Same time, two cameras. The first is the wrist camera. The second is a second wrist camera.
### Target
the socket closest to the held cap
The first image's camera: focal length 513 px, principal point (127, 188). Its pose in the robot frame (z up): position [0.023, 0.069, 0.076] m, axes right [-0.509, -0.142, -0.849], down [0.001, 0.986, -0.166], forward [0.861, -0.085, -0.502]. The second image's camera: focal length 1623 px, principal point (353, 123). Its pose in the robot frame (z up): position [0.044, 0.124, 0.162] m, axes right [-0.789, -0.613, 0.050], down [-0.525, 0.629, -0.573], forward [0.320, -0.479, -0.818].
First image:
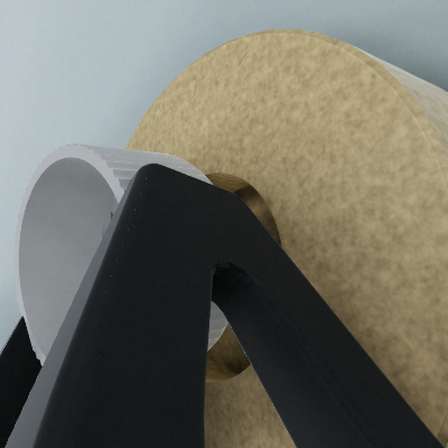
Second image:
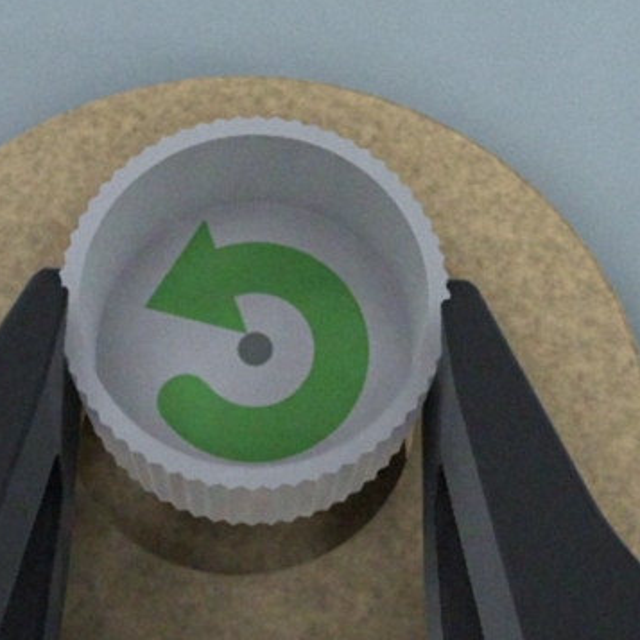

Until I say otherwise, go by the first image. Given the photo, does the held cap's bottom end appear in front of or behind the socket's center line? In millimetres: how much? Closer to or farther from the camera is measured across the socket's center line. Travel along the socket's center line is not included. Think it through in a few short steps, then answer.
The first image: leading end at (164, 257), socket at (204, 273)
The second image: leading end at (254, 354), socket at (242, 406)
Let g be the gap along the axis, d the offset away from the first image's camera, and s the offset downward in the first image
s ≈ -1.6 mm
In the first image it looks 6.1 mm out along the axis: 0.77 g + 0.64 d + 0.01 s = 6.1
In the second image it looks 1.2 mm across the axis (right is positive): -0.79 d - 0.61 s = 1.2
Solving: g = 8.2 mm, d = -0.3 mm
=> 0.3 mm in front

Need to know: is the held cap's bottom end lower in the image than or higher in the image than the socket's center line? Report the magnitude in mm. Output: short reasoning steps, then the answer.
Leading end at (164, 257), socket at (204, 273)
Gap along the axis ≈ 8.2 mm
Pushed straight in, it lands at (206, 262)
Its miss has a component of 10.3 px toward the top of the picture
Scale that way ≈ 6.39 px/mm
Offset = 10.3 / 6.39 = 1.6 mm
=> 1.6 mm higher

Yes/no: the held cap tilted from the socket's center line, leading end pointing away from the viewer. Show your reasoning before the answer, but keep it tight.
If it were straight, the held cap would be seen about 55° from end-on
It's seen about 49° from end-on
Its rear end leans 55 - 49 = 6° toward the viewer, so its leading end points away from the viewer
=> yes
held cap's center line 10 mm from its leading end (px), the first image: (109, 261)
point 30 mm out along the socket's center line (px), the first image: (23, 253)
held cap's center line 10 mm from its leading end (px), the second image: (254, 320)
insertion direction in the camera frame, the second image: [-0.05, 0.57, 0.82]
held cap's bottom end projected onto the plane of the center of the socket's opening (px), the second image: (254, 394)

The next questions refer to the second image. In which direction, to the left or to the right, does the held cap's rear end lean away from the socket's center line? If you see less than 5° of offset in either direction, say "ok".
ok
